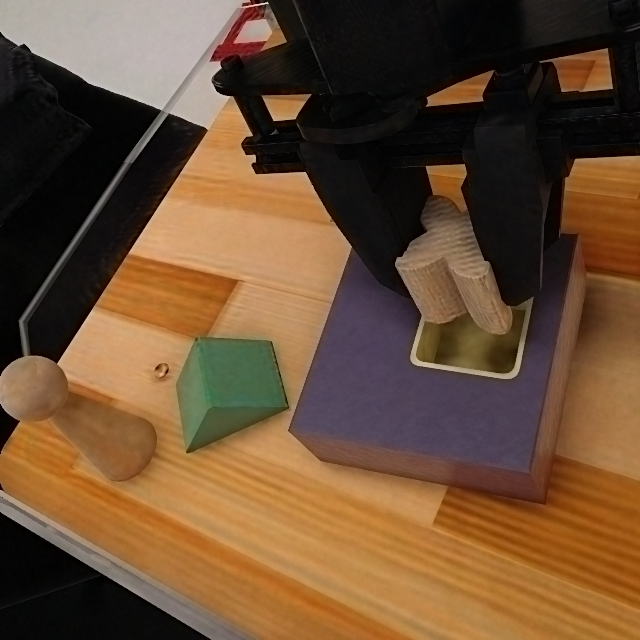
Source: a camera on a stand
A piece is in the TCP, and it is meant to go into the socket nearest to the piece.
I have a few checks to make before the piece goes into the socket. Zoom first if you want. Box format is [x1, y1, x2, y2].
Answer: [360, 180, 620, 440]
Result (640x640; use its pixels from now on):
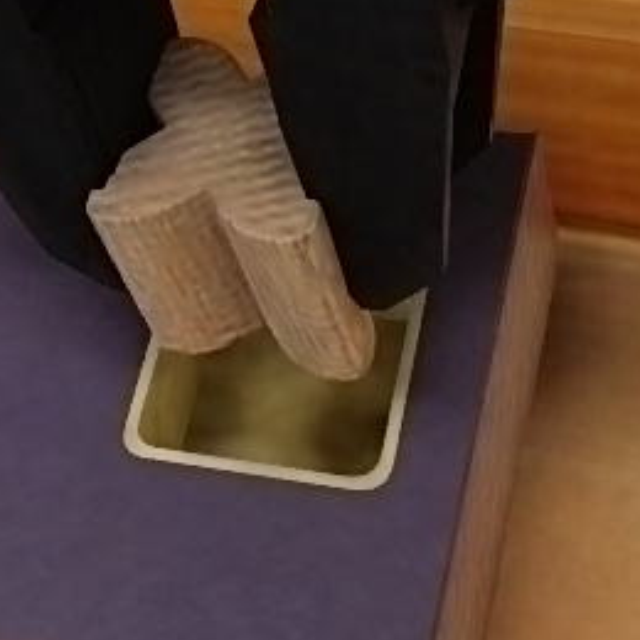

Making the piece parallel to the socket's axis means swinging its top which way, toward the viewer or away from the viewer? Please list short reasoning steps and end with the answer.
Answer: If it were straight, the piece would be seen about 35° from end-on
It's seen about 40° from end-on
Its top leans 40 - 35 = 5° away from the viewer, so its lower end points toward the viewer
Answer: toward

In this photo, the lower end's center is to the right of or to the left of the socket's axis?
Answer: right

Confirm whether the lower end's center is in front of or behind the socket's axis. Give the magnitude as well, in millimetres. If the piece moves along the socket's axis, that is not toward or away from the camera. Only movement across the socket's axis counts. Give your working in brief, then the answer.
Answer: Lower end at [289, 273], socket at [277, 352]
Gap along the axis ≈ 8.2 mm
Pushed straight in, it lands at [305, 311]
Its miss has a component of 27.0 px away from the viewer
Scale that way ≈ 7.31 px/mm
Offset = 27.0 / 7.31 = 3.7 mm
Answer: 3.7 mm behind

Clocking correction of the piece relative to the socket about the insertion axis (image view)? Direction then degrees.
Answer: CCW 5 deg

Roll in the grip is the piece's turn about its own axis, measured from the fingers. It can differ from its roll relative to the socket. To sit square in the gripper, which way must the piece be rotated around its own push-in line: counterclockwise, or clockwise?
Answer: It must be rotated counterclockwise, by 3 degrees.

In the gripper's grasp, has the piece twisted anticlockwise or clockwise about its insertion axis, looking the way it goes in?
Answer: Clockwise

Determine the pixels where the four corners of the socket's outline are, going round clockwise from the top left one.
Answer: [190, 240], [426, 253], [375, 479], [130, 451]

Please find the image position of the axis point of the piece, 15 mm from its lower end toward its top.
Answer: [253, 189]

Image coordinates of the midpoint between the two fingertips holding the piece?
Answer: [272, 219]

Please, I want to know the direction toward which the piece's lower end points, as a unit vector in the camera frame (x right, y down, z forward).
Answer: [0.41, 0.56, 0.72]

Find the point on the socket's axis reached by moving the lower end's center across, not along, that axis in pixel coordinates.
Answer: [261, 315]
